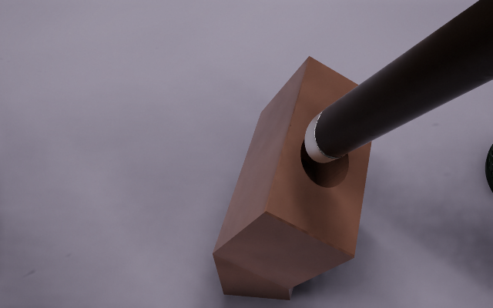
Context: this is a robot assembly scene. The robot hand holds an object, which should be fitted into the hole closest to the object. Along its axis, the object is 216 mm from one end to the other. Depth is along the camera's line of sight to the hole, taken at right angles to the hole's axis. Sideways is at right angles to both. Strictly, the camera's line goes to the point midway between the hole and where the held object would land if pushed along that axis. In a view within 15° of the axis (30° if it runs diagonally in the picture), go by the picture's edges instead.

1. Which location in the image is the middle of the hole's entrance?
(325, 157)
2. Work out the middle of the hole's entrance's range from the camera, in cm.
17.8 cm
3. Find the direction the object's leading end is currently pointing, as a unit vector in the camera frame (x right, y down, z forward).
[-0.36, 0.28, 0.89]
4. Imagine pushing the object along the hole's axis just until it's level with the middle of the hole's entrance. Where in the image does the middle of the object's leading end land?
(303, 155)
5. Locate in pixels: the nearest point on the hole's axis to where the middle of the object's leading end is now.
(344, 142)
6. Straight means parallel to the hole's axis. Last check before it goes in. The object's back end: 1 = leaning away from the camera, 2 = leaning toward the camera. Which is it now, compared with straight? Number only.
2
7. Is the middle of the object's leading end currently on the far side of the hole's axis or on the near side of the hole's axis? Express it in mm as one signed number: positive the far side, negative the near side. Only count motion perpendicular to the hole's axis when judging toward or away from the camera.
-7.6
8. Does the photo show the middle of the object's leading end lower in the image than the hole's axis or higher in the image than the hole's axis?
higher
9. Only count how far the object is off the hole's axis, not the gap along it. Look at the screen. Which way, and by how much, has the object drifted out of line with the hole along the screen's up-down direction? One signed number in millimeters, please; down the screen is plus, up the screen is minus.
-5.5 mm
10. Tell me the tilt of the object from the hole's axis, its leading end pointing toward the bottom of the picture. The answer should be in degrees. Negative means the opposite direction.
-6
